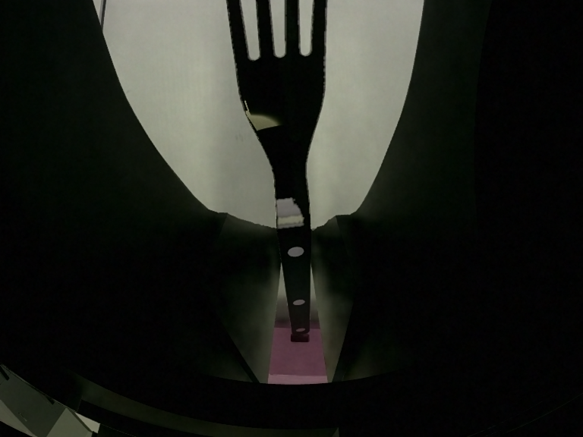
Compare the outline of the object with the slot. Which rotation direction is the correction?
Clockwise
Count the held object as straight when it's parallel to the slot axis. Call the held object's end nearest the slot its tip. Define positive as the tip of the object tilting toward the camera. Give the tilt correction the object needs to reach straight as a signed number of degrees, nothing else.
5.6
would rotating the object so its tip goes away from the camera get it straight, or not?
no
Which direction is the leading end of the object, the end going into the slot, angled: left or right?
right
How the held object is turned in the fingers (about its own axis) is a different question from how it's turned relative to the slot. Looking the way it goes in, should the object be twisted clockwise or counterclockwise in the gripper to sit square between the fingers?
It should be twisted clockwise in the gripper.
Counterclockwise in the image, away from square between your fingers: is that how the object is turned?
Yes
